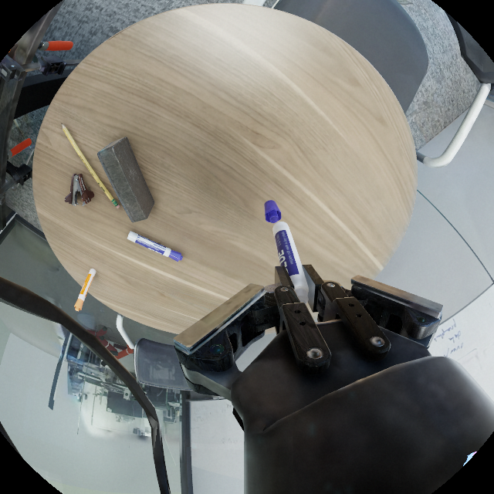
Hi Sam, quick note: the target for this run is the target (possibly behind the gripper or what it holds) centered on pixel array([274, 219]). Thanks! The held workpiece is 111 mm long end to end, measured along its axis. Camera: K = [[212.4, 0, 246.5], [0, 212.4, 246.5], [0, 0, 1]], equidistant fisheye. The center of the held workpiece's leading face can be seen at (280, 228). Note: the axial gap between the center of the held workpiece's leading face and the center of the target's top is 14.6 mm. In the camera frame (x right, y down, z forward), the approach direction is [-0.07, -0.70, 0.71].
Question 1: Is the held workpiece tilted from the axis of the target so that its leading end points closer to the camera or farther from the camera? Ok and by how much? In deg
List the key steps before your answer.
If it were straight, the held workpiece would be seen about 41° from end-on
It's seen about 32° from end-on
Its tail end leans 41 - 32 = 9° closer to the camera, so its leading end points farther from the camera
=> 9 degrees farther

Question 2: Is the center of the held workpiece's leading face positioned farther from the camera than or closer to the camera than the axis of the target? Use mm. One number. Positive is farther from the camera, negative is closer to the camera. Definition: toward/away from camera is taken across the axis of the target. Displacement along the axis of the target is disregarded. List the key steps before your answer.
Leading end at (280, 228), target at (274, 219)
Gap along the axis ≈ 14.6 mm
Pushed straight on, it lands at (278, 220)
Its miss has a component of 1.5 px farther from the camera
Scale that way ≈ 0.71 px/mm
Offset = 1.5 / 0.71 = 2.1 mm
=> 2.1
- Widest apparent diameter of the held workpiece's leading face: 16 px
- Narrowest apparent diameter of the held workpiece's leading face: 14 px
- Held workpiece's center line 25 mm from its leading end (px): (284, 241)
